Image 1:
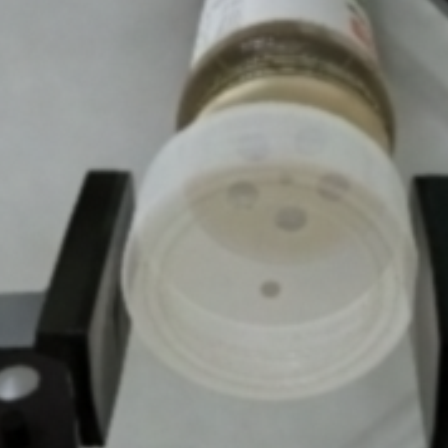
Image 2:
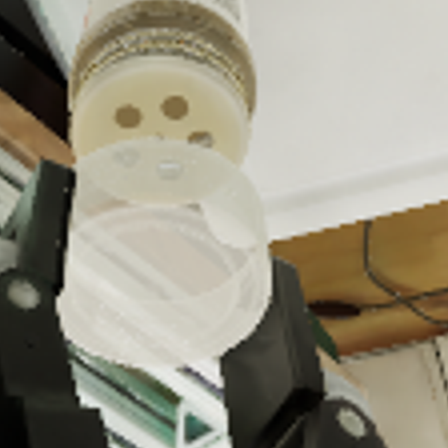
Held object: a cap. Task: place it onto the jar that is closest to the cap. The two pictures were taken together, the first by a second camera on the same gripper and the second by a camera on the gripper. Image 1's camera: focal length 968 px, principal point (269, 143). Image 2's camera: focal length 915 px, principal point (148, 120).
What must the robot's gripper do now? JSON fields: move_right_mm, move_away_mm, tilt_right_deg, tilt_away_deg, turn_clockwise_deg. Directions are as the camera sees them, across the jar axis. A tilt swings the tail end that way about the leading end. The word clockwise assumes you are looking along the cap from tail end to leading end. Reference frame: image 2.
{"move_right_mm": 0.1, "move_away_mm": -5.1, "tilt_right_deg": 0, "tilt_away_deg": 1, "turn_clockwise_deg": 0}
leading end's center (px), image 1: (272, 223)
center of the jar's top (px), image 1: (285, 179)
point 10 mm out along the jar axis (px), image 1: (285, 207)
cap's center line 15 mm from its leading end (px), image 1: (270, 278)
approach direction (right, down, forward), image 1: [0.02, -0.46, 0.89]
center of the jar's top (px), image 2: (159, 140)
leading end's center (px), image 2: (155, 226)
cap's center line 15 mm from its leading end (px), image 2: (154, 279)
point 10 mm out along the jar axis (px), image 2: (158, 168)
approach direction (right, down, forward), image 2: [0.04, -0.57, 0.82]
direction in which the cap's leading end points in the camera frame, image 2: [0.03, -0.56, 0.83]
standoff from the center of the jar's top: 22.6 mm
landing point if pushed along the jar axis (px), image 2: (158, 158)
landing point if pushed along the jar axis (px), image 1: (274, 157)
